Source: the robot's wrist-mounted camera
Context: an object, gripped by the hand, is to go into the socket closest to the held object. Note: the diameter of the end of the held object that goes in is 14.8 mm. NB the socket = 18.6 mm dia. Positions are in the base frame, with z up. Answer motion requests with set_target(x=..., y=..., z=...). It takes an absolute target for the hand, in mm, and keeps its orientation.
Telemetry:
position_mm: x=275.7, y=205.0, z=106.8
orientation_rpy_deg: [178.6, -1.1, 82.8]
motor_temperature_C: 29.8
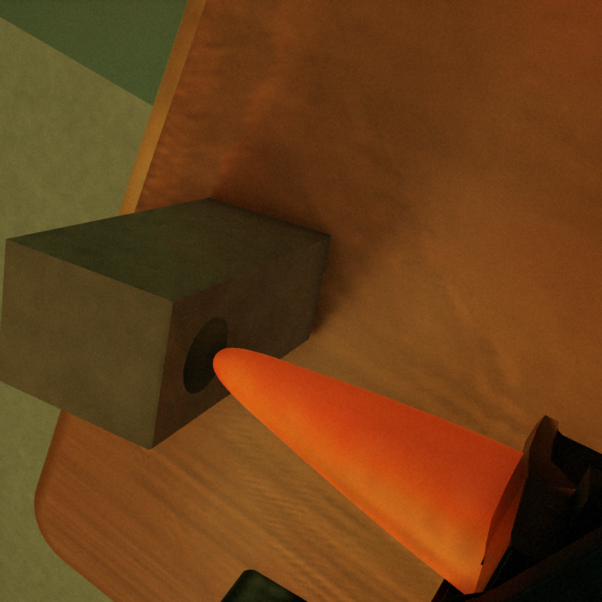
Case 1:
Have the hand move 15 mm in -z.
set_target(x=275.7, y=205.0, z=91.8)
